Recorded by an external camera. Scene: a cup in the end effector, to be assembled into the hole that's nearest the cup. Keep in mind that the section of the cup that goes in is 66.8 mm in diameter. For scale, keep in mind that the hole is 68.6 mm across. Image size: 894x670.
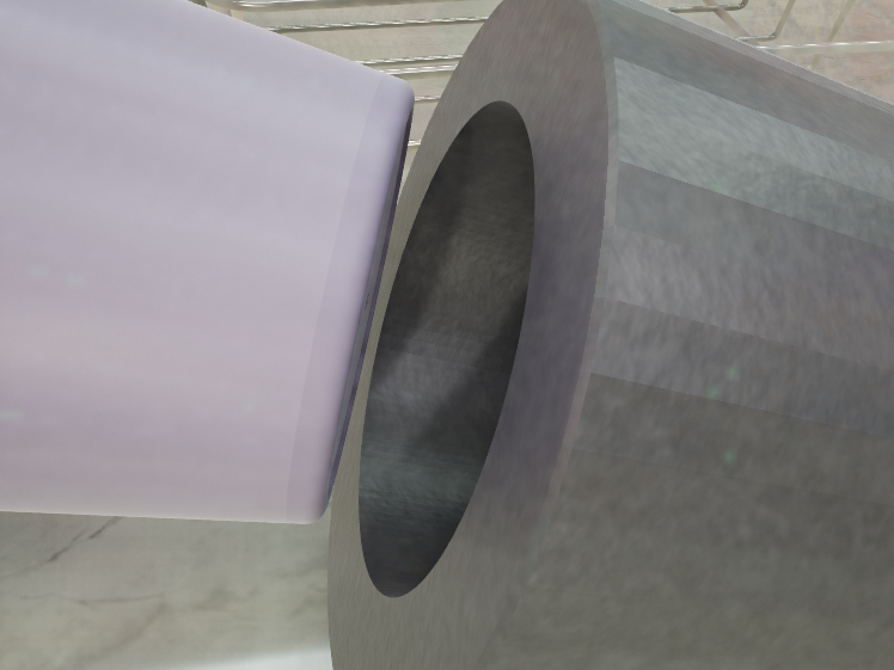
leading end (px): [371, 302]
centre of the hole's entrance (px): [432, 340]
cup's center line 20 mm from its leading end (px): [220, 271]
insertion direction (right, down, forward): [0.88, 0.23, 0.42]
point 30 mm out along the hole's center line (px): [203, 290]
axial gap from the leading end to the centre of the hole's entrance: 8.8 mm
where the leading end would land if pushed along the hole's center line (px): [432, 315]
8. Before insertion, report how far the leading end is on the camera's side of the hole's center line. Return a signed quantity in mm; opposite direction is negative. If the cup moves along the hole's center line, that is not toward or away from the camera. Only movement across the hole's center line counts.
-2.9
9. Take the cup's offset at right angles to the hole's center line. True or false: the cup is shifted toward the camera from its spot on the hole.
False
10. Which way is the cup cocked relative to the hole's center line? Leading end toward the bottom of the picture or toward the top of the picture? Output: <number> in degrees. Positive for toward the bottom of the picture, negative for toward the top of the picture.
-1
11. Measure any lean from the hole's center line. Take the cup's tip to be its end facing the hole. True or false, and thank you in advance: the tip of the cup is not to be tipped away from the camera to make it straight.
False
